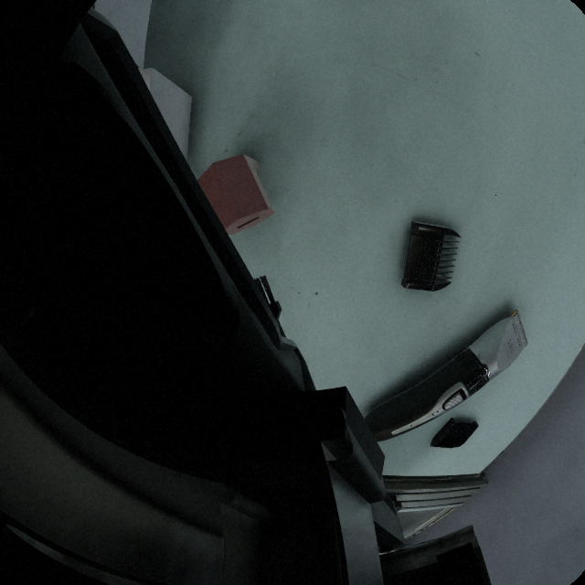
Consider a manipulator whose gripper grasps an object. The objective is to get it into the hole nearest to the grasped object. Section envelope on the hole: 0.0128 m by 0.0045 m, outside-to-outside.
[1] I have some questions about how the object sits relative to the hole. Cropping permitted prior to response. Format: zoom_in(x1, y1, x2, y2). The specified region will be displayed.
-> zoom_in(180, 200, 300, 320)
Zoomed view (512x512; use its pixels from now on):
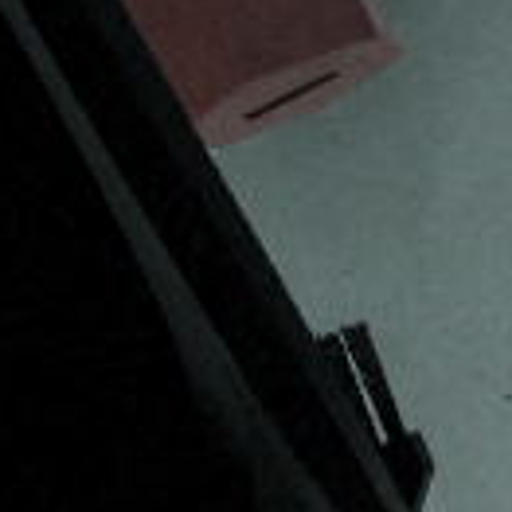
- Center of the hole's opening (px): (290, 96)
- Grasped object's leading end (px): (312, 337)
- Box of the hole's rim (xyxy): [239, 70, 341, 120]
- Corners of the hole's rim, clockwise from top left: (239, 118), (332, 70), (341, 74), (251, 120)
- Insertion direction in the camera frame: [-0.41, -0.91, -0.08]
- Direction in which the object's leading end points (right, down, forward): [-0.39, -0.92, 0.01]
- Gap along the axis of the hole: 28.4 mm
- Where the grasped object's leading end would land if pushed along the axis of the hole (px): (201, 85)

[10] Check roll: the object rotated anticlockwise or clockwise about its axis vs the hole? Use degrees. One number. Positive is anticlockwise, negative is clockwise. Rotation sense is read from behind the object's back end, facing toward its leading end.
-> 8.4

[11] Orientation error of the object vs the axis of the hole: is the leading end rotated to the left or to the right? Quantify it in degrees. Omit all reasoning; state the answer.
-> 1.3° right

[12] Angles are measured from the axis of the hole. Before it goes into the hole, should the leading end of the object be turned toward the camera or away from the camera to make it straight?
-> toward

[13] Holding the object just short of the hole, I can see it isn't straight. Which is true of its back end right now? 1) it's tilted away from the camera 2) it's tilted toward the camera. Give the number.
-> 2

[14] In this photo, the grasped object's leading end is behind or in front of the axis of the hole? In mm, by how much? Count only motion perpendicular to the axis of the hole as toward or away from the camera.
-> 22.4 mm in front

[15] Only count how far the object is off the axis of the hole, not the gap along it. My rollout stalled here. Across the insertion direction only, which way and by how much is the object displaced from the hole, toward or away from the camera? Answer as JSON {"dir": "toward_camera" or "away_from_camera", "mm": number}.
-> {"dir": "toward_camera", "mm": 22.4}
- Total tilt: 4.8°
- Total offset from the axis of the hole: 23.9 mm
